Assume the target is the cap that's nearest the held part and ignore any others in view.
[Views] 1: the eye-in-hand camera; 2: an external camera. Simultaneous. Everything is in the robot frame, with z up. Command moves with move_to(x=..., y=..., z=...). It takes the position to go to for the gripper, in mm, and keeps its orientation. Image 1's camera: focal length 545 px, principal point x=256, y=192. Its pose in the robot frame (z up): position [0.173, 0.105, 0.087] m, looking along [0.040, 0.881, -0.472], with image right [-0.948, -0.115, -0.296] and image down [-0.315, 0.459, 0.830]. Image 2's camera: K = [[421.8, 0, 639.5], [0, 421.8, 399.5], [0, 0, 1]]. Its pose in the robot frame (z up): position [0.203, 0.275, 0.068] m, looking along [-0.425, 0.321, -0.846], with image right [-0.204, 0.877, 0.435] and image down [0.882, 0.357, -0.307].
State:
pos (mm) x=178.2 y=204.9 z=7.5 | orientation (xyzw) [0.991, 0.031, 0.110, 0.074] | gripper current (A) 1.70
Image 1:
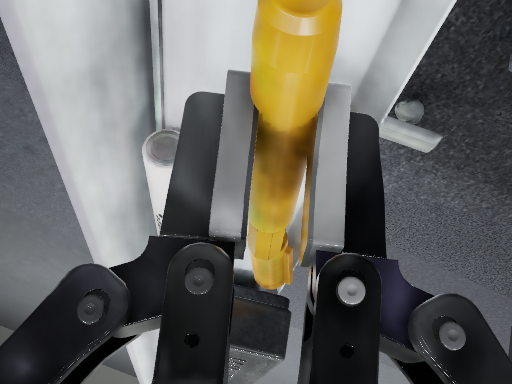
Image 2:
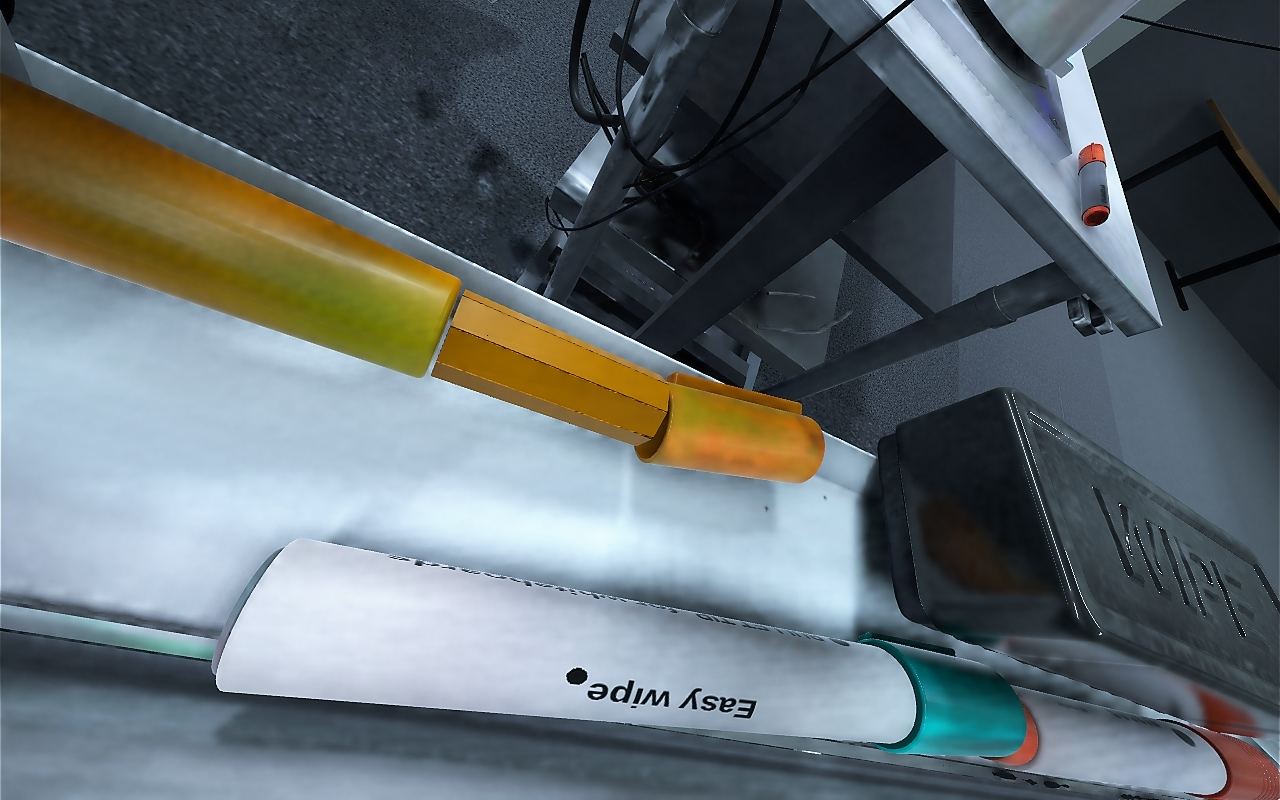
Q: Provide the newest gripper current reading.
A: 1.70 A
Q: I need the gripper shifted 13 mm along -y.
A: move_to(x=178.2, y=191.9, z=7.5)
